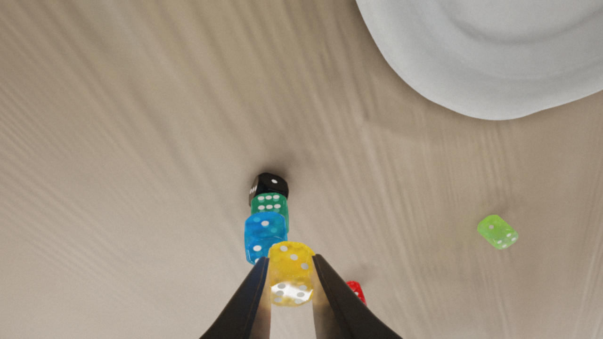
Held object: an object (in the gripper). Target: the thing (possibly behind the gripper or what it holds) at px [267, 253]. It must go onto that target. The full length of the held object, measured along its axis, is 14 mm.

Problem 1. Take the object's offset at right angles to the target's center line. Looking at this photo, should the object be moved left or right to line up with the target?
It should be moved left.

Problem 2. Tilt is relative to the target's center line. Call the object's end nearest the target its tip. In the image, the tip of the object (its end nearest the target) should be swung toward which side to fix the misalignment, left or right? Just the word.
left

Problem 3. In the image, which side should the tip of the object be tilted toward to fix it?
Left

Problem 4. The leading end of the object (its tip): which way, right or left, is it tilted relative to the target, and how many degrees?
Right, 5.0°
